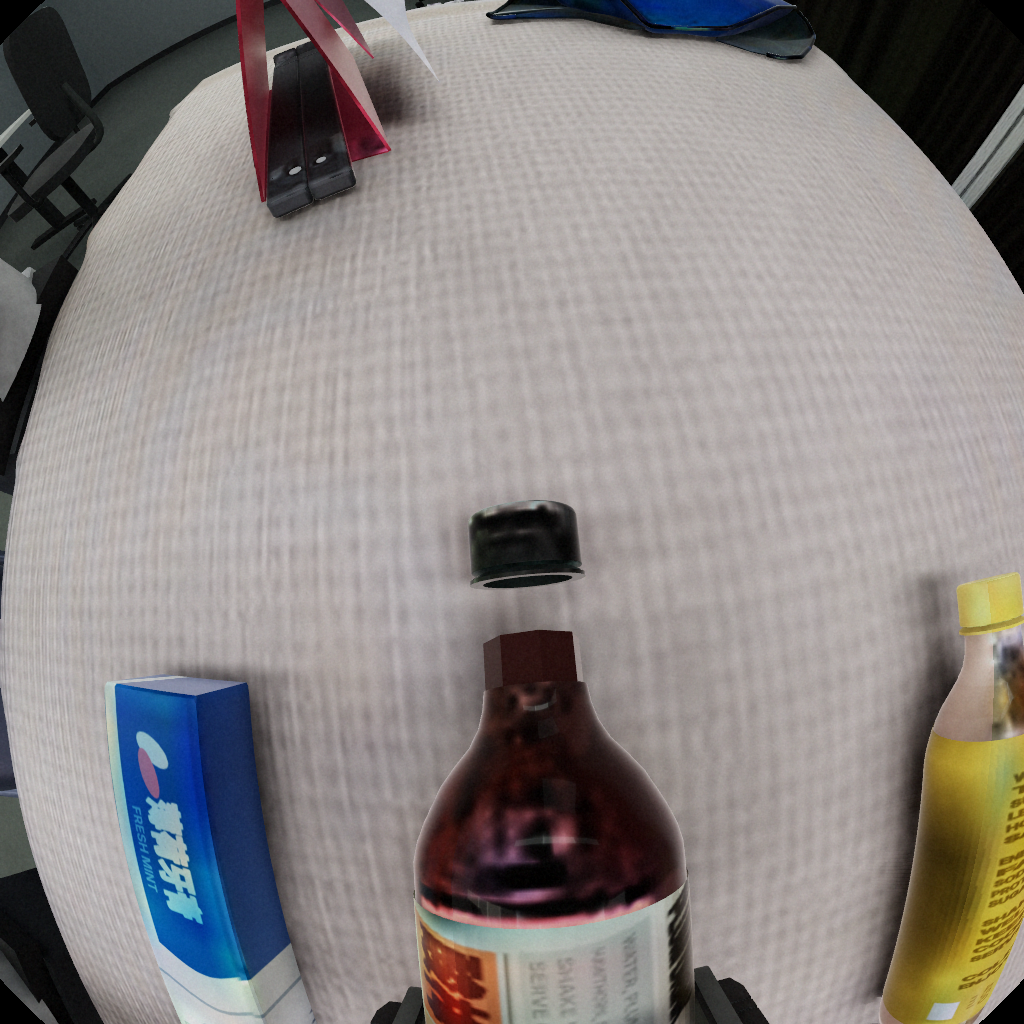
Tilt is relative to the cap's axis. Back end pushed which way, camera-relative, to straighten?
Away from the camera.
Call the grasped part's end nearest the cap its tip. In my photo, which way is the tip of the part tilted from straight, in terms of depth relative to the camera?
Away from the camera
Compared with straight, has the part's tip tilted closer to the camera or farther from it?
Farther from the camera.
